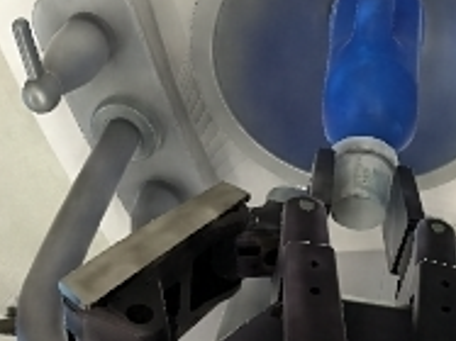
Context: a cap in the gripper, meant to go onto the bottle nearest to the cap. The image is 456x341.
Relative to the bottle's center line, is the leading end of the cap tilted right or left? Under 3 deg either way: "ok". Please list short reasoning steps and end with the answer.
Leading end at (362, 160)
20 mm back along its center line: (358, 204)
If it were straight, that would be at (360, 199)
The difference has a component of 1.6 px left
At about 2.99 px/mm, that's 1.6 / 2.99 = 0.5 mm
Its back end leans asin(0.5 / 20) = 1° that way, so its leading end points right
=> ok
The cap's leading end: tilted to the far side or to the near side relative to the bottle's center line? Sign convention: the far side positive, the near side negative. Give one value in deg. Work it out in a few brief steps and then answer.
If it were straight, the cap would be seen about 40° from end-on
It's seen about 47° from end-on
Its back end leans 47 - 40 = 7° to the far side, so its leading end points to the near side
=> -7
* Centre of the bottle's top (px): (369, 132)
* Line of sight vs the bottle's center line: 37 deg
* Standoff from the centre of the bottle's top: 17.2 mm
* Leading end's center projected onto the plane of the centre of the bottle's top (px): (364, 132)
